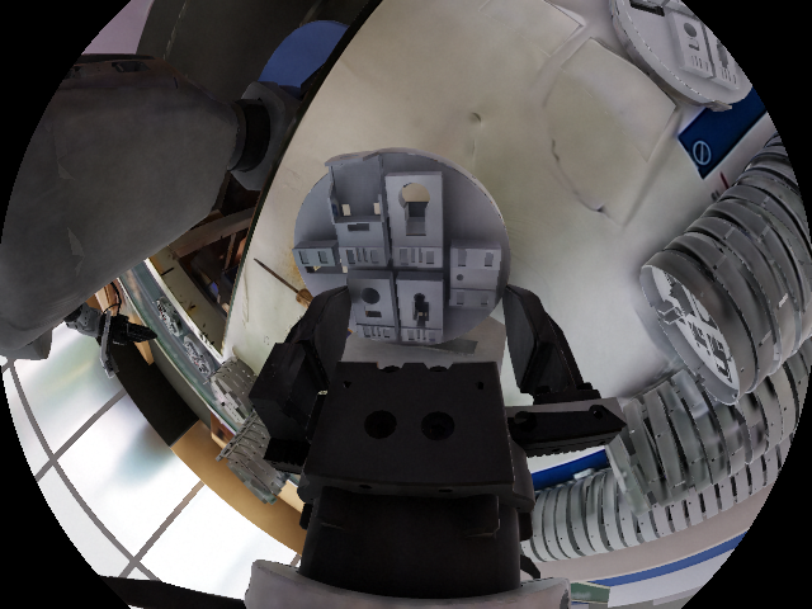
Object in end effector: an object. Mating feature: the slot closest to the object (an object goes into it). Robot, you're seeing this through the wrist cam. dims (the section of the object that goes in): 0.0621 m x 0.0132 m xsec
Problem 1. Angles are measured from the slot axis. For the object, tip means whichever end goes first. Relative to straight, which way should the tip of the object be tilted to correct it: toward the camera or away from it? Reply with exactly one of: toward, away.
toward

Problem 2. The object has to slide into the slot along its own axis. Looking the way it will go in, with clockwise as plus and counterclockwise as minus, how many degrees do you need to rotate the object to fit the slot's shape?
+11.4°

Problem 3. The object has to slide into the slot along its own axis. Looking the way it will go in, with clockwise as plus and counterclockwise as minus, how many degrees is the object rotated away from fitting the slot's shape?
-11.4°

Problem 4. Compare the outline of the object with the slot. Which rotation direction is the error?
Counterclockwise

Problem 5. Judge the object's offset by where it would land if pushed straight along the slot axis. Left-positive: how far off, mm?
10.2 mm

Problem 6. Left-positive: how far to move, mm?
-10.2 mm

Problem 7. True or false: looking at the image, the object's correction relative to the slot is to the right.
True
